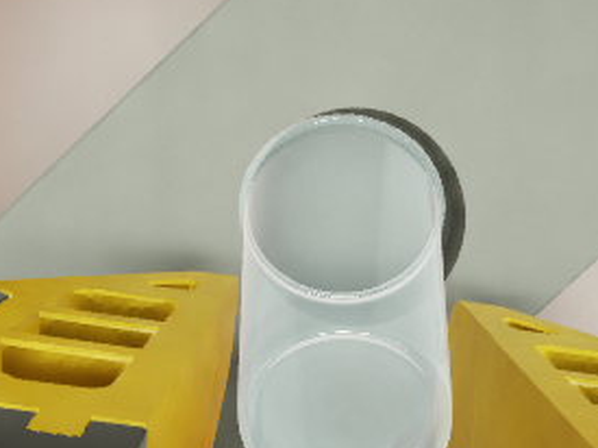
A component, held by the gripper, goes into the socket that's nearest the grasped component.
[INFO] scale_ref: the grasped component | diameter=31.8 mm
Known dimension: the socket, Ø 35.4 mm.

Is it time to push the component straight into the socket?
Not yet. Tilt the component's back end 23° up in the image, pivoting on its leading end. Shift the component 2 mm right and 1 mm down in the image. Then guide it straight in.

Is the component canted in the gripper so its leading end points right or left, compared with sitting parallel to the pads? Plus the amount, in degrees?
left, 1°

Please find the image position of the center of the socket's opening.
(355, 216)

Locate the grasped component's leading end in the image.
(341, 209)

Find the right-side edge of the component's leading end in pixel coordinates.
(444, 208)

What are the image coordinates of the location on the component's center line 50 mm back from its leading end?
(344, 394)

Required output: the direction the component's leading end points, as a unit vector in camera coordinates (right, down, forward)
[0.06, -0.39, 0.92]

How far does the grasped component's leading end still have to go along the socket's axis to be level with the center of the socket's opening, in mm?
Hard to tell from nearly end-on: roughly 1 to 19 mm. A side view would settle it.

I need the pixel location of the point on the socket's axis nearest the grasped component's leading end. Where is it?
(355, 218)

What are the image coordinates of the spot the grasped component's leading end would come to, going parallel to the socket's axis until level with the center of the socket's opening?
(341, 207)
